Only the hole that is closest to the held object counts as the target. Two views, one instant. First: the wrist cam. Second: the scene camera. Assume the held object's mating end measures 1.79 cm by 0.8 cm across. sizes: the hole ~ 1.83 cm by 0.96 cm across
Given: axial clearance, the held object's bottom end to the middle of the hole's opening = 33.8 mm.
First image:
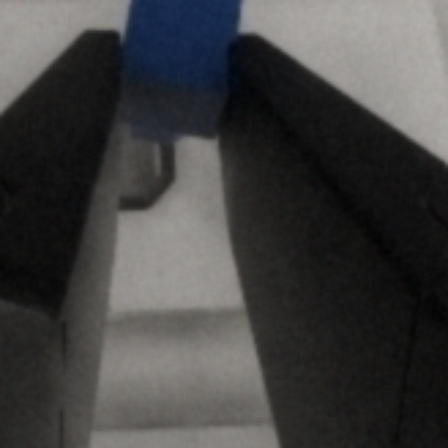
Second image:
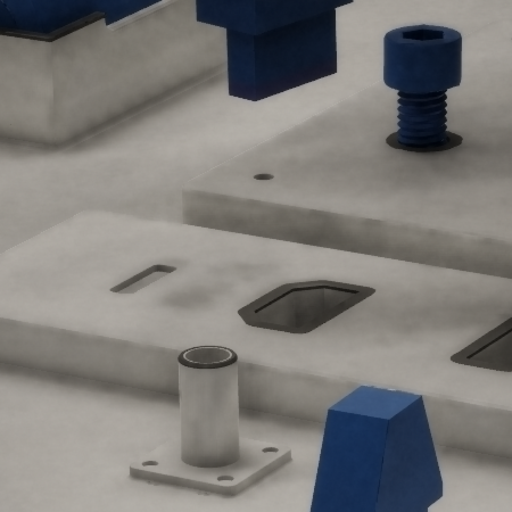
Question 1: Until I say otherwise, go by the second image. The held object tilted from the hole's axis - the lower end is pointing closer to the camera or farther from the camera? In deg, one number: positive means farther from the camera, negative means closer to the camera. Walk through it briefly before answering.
Lower end at [277, 82]
10 mm back along its center line: [275, 18]
If it were straight, that would be at [275, 17]
The difference has a component of 0.5 px closer to the camera
At about 1.85 px/mm, that's 0.5 / 1.85 = 0.3 mm
Its top leans asin(0.3 / 10) = 2° that way, so its lower end points farther from the camera
=> 2
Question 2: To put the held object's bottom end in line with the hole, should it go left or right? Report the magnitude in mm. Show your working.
Lower end at [277, 82], hole at [301, 304]
Gap along the axis ≈ 33.8 mm
Pushed straight in, it lands at [282, 297]
Its miss has a component of 19.1 px left
Scale that way ≈ 6.64 px/mm
Offset = 19.1 / 6.64 = 2.9 mm
=> Right, 2.9 mm
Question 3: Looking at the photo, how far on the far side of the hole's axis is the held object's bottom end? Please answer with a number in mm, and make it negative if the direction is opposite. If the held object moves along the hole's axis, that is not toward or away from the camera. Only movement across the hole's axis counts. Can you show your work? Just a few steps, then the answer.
The second image: lower end at [277, 82], hole at [301, 304]
The first image: lower end at [171, 77], hole at [129, 136]
Let g be the gap along the axis, d the offset away from the second image's camera, and s the offset to the right in the second image
s ≈ -2.9 mm
In the second image it looks 33.0 mm out along the axis: 0.94 g + 0.33 d = 33.0
In the first image it looks 8.3 mm out along the axis: 0.26 g - 0.72 d - 0.65 s = 8.3
Solving: g = 33.9 mm, d = 3.3 mm
=> 3.3
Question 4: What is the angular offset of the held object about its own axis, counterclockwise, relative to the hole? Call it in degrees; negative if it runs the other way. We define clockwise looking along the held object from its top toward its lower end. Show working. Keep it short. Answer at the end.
Across its lower end, its midline runs from [257, 77] to [296, 88]
Matched to the hole, that would run from [254, 79] to [300, 86]
So it's rolled about 14° clockwise
=> -14
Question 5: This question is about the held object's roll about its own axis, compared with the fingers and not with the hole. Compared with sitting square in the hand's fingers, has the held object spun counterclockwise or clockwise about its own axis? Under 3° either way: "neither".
Clockwise
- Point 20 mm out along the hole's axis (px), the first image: [134, 99]
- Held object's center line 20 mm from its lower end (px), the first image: [183, 17]
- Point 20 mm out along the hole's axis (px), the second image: [298, 177]
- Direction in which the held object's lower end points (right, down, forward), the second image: [0.02, 0.93, 0.37]
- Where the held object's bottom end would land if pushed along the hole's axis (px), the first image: [155, 144]
